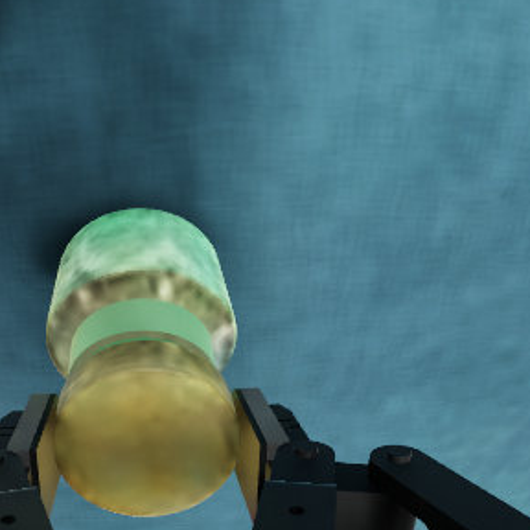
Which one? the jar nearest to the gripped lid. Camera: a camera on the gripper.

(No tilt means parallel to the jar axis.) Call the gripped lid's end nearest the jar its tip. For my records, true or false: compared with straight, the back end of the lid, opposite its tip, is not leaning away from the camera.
True

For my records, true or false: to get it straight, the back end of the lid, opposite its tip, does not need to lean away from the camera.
False

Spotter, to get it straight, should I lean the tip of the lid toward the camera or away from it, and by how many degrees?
Toward the camera, 15°
